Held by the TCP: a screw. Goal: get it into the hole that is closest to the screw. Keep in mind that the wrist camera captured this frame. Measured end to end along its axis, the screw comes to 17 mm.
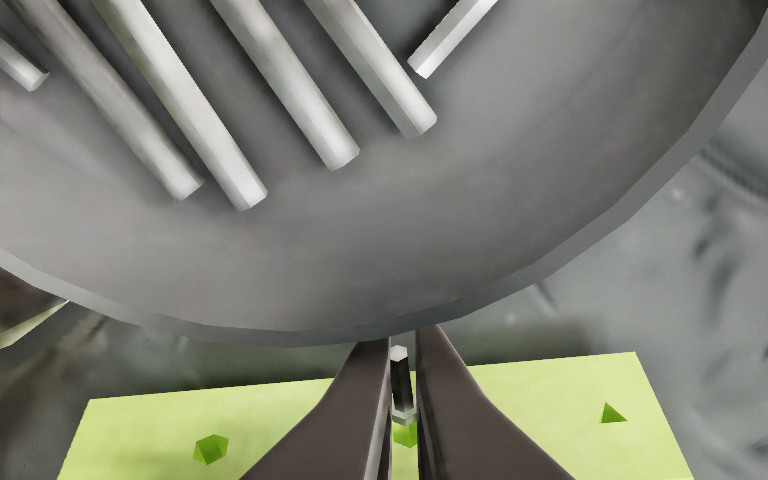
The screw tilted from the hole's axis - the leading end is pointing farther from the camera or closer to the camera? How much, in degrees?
1° closer

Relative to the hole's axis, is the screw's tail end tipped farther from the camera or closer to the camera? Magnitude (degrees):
1° farther

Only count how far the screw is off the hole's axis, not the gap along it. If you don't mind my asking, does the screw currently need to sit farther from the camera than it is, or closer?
farther

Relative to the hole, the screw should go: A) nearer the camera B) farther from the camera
B

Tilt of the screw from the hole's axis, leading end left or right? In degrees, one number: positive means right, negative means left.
+1
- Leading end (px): (405, 414)
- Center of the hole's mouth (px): (408, 432)
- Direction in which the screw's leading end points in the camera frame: [0.11, 0.79, 0.60]
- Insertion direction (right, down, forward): [0.09, 0.79, 0.61]
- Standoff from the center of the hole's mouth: 0.0098 m
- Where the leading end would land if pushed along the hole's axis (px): (409, 445)
